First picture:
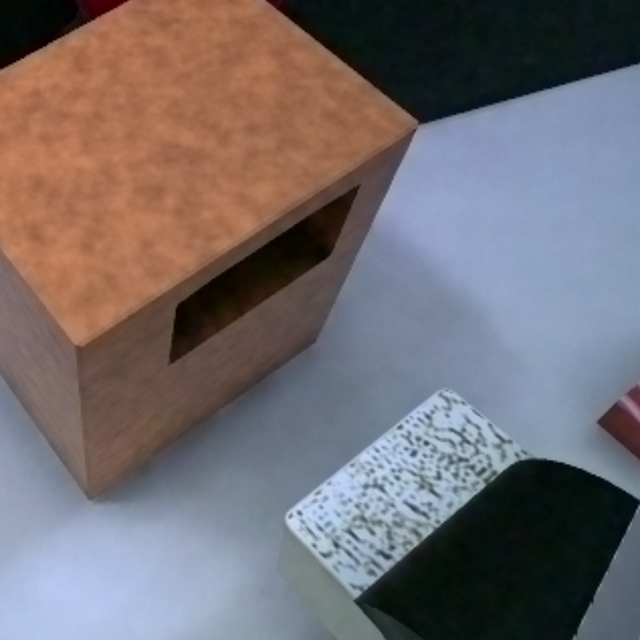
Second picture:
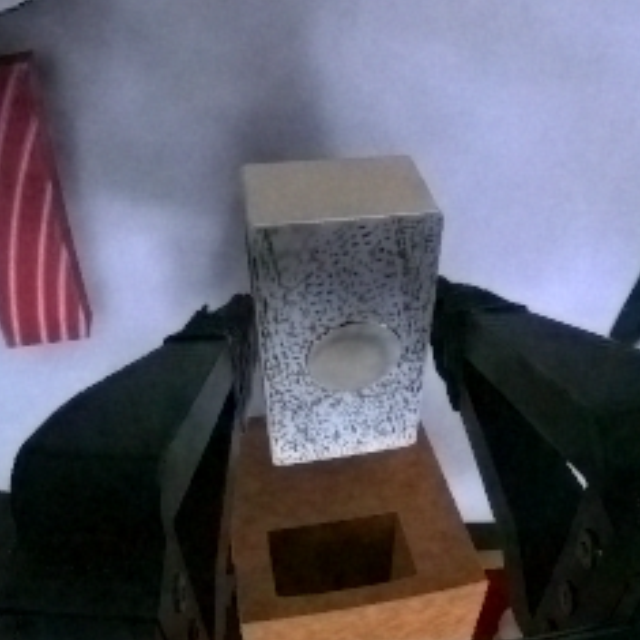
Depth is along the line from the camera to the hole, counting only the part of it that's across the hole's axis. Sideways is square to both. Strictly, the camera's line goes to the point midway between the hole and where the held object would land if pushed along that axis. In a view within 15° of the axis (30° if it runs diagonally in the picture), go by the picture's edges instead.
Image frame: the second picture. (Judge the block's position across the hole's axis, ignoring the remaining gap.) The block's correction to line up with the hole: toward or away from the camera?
Toward
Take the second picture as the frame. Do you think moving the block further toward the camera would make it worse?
No
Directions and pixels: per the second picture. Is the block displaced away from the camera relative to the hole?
Yes
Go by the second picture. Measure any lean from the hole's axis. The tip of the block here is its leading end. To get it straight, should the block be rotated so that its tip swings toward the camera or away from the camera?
Toward the camera
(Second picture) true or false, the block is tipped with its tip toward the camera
false
